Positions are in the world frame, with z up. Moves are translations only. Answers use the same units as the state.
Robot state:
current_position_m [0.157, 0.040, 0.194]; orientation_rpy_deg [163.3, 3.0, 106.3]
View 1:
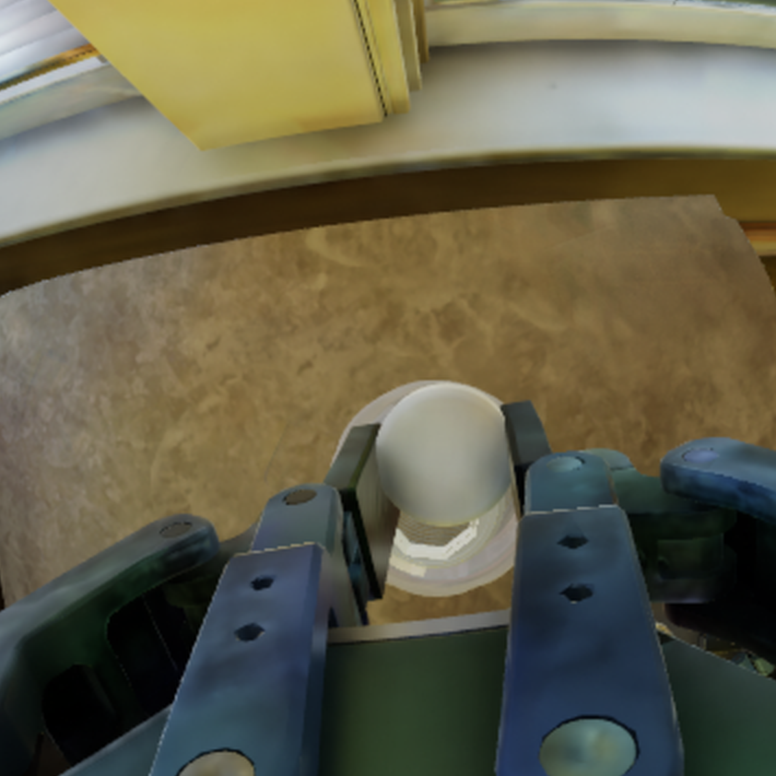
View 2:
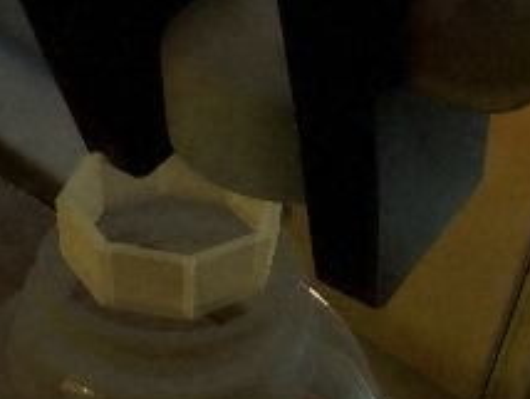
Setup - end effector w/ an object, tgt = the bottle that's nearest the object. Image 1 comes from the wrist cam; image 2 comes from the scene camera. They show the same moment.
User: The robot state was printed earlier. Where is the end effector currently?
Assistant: [0.157, 0.040, 0.194]
